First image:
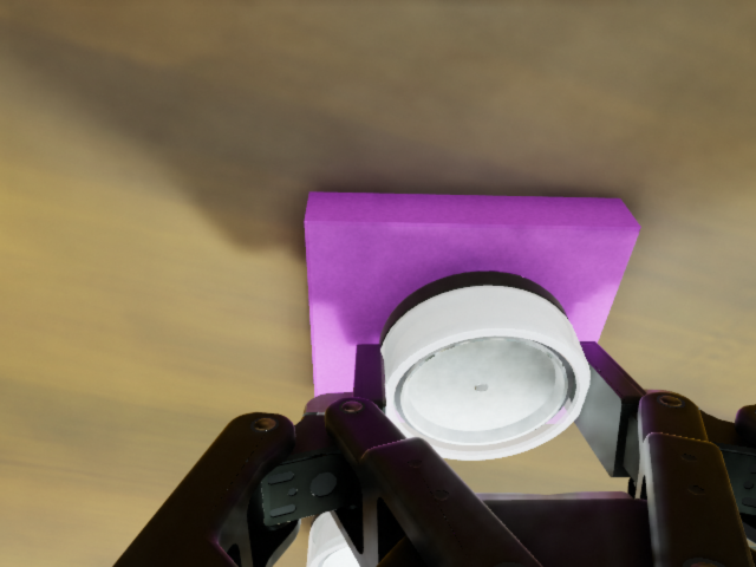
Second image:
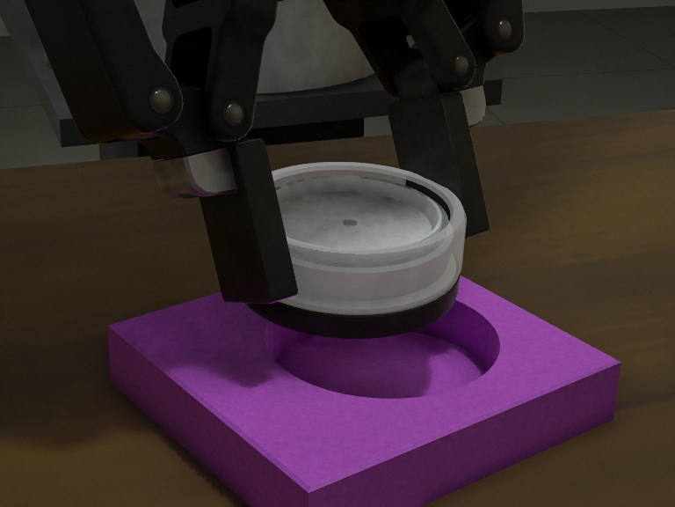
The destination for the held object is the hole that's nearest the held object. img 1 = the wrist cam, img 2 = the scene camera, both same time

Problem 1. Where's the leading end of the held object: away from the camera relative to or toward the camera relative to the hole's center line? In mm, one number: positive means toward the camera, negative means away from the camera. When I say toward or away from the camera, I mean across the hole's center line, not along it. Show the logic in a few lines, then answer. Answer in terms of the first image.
The first image: leading end at [472, 342], hole at [474, 342]
The second image: leading end at [346, 285], hole at [382, 337]
Let g be the gap along the axis, d the offset away from the first image's camera, and s the offset to the right in the first image
s ≈ -0.6 mm
In the first image it looks 0.0 mm out along the axis: 0.71 g + 0.71 d = 0.0
In the second image it looks 13.0 mm out along the axis: 0.88 g - 0.27 d + 0.4 s = 13.0
Solving: g = 11.5 mm, d = -11.5 mm
Final answer: 11.5
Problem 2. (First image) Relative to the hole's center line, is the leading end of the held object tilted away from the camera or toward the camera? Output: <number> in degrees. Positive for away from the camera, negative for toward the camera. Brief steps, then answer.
If it were straight, the held object would be seen about 45° from end-on
It's seen about 47° from end-on
Its tail end leans 47 - 45 = 2° away from the camera, so its leading end points toward the camera
Final answer: -2
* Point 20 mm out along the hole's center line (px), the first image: [483, 387]
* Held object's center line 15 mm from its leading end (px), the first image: [479, 379]
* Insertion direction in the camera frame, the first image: [-0.01, -0.62, 0.79]
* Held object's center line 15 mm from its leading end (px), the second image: [348, 232]
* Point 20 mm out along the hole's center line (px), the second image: [385, 267]
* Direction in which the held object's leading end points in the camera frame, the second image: [-0.04, 0.90, 0.44]
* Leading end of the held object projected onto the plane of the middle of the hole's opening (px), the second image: [345, 324]
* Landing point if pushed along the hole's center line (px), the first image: [467, 317]
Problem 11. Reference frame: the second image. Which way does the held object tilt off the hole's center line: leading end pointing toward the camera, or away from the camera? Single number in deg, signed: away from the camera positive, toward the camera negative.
1
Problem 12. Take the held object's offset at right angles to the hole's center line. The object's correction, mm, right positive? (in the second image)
9.9 mm
